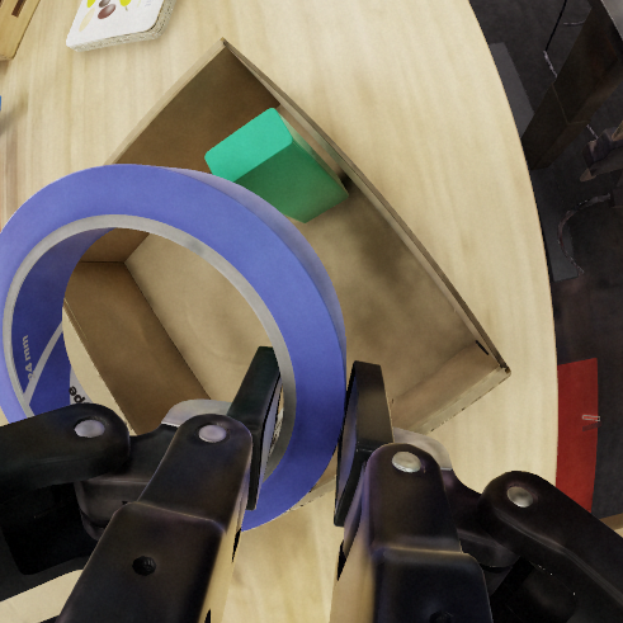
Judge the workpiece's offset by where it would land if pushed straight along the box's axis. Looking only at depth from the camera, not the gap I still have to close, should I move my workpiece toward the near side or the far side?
Toward the far side.
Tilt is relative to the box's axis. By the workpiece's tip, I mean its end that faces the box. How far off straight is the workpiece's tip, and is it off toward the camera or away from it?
9.8°, away from the camera
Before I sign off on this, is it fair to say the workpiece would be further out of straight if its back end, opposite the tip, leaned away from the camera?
No
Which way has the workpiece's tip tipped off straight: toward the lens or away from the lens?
Away from the lens, by 9.8°.
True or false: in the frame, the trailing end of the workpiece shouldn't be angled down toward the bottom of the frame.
True
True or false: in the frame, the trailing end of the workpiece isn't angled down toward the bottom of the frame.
False
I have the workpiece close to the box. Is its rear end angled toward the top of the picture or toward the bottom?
Bottom
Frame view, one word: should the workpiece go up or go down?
up
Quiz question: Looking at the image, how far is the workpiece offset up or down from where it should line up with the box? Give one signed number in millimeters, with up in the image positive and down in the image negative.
-13.9 mm
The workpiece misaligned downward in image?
Yes
